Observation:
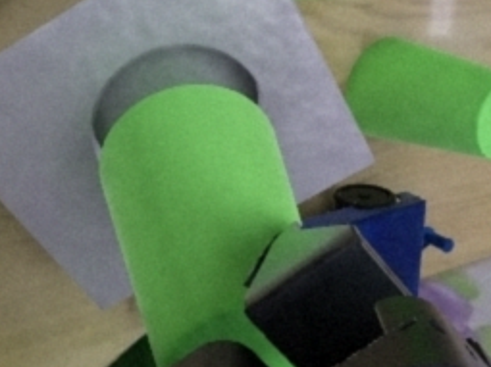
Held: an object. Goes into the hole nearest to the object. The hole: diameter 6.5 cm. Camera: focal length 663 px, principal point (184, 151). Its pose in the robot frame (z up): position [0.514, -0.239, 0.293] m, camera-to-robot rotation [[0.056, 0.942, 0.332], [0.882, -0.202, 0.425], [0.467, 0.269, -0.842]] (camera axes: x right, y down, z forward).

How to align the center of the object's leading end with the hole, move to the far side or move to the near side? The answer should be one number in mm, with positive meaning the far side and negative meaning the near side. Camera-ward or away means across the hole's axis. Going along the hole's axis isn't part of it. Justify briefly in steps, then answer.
Leading end at (189, 163), hole at (180, 127)
Gap along the axis ≈ 21.2 mm
Pushed straight in, it lands at (181, 134)
Its miss has a component of 6.8 px to the far side
Scale that way ≈ 2.38 px/mm
Offset = 6.8 / 2.38 = 2.9 mm
Answer: -2.9

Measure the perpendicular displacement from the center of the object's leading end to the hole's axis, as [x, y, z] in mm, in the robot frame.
[-2.8, -0.5, 0.3]

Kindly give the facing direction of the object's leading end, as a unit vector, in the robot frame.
[-0.26, 0.31, -0.91]

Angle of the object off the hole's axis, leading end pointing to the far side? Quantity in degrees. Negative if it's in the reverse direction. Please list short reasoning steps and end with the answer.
If it were straight, the object would be seen about 31° from end-on
It's seen about 37° from end-on
Its rear end leans 37 - 31 = 6° to the far side, so its leading end points to the near side
Answer: -6

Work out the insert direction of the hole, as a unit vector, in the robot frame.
[-0.18, 0.35, -0.92]

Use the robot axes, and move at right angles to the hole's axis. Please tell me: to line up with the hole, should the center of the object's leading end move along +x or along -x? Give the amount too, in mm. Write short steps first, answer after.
Move right ≈ 0.2 mm, along [-0.20, 0.90, 0.38]
Move to the far side ≈ -2.8 mm, along [0.96, 0.25, -0.09]
x: 0.2 × -0.2 + -2.8 × 0.96 = -2.7 mm
Answer: -x, 2.7 mm

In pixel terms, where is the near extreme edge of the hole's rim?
(157, 47)

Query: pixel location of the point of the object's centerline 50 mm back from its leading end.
(220, 265)

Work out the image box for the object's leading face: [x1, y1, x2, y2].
[99, 84, 276, 231]

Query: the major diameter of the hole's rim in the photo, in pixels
177 px

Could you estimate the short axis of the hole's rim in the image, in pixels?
156 px

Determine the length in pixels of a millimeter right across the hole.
2.7

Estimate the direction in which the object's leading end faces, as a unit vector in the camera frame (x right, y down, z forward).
[-0.17, -0.56, 0.81]

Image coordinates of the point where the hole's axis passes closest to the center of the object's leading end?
(188, 156)
